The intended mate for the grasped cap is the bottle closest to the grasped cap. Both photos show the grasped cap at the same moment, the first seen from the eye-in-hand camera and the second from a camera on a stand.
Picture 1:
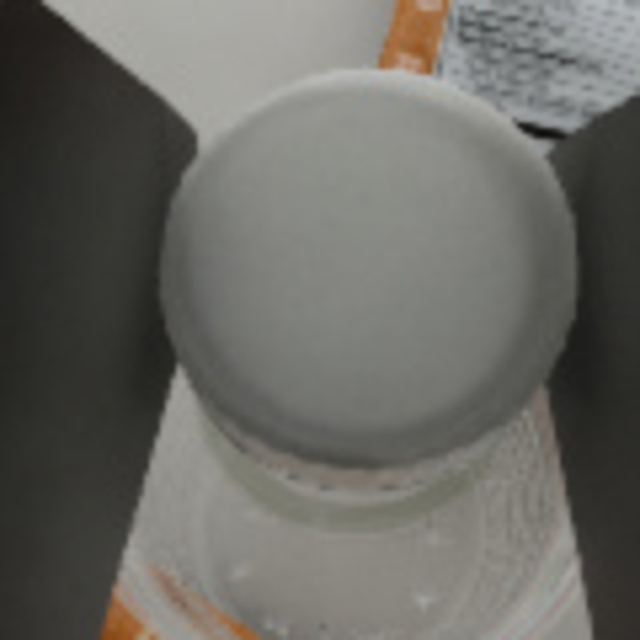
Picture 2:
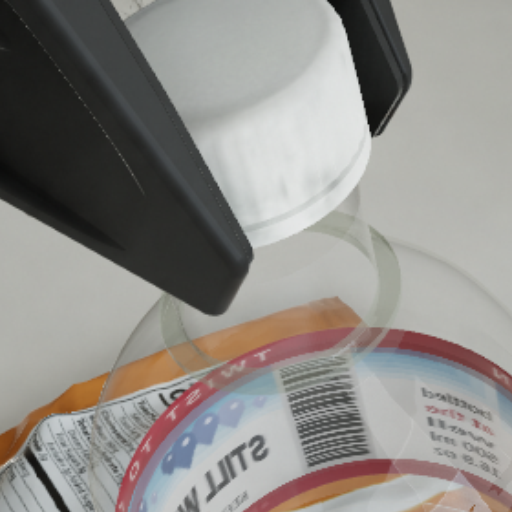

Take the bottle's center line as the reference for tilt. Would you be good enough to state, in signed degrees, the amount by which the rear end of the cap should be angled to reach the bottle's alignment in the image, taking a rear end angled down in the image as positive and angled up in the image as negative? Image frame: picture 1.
-1.6°
